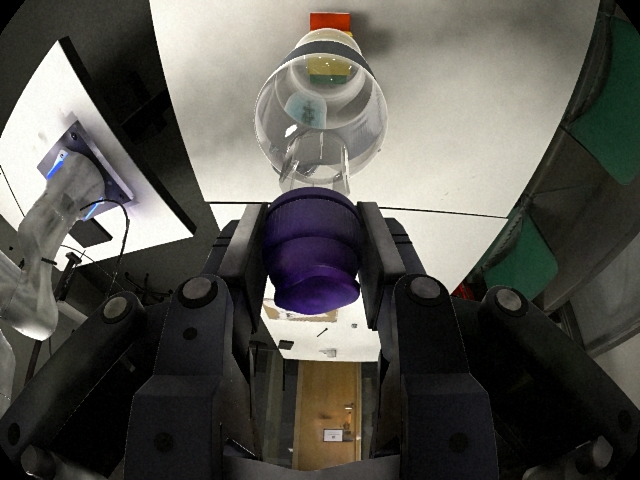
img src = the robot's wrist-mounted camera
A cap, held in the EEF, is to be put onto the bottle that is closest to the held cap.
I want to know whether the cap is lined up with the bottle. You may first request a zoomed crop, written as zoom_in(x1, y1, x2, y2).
zoom_in(170, 60, 430, 320)
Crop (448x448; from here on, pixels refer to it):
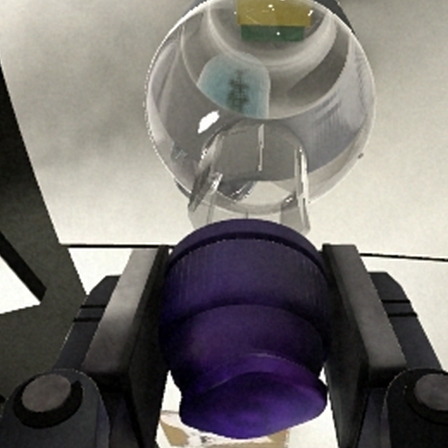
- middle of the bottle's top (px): (249, 221)
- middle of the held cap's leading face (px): (245, 281)
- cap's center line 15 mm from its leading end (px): (245, 344)
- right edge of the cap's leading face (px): (326, 284)
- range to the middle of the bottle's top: 9.7 cm
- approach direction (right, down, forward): [0.04, -0.78, 0.62]
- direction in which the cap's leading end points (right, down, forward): [-0.03, -0.78, 0.63]
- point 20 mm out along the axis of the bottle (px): (243, 291)
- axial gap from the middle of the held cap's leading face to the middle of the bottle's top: 14.9 mm
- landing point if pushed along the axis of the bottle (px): (249, 230)

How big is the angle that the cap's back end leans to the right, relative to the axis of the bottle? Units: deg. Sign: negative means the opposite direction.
+4

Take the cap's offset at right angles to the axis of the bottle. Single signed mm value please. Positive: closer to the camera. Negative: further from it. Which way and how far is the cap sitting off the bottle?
-2.6

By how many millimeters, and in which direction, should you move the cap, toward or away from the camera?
2.6 mm toward the camera
